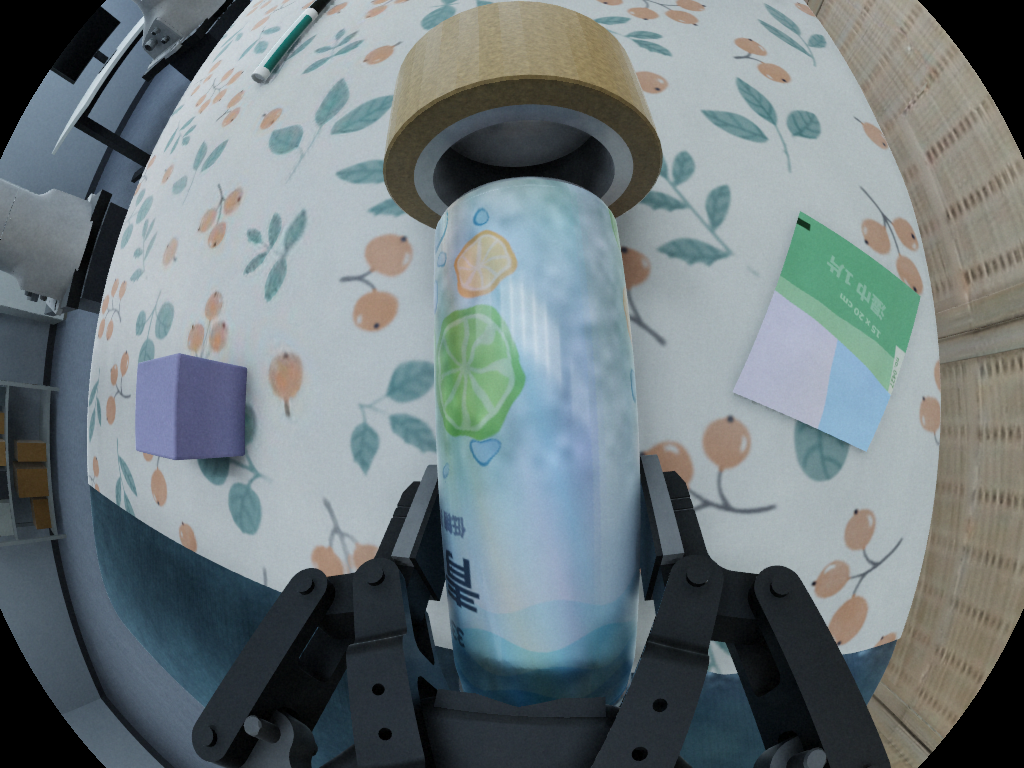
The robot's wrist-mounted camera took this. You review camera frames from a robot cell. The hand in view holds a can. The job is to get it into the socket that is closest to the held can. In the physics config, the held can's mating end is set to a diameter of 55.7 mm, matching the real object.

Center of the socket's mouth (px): (524, 181)
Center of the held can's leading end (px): (525, 220)
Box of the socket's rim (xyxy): [433, 120, 614, 224]
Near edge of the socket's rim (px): (519, 120)
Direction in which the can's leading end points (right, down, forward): [-0.04, -0.99, 0.10]
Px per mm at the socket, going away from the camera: 1.8
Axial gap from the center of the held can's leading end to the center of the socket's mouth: 12.1 mm
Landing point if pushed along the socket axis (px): (522, 189)
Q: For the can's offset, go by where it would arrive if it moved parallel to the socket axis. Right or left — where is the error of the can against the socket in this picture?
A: Left
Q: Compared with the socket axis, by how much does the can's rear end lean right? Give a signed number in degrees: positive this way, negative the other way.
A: -0.7
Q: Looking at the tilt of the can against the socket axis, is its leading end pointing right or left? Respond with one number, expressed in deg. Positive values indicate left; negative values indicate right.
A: -0.7
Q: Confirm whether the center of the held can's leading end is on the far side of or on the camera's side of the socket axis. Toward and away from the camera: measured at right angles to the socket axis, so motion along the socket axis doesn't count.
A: Far side
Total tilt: 0.8°
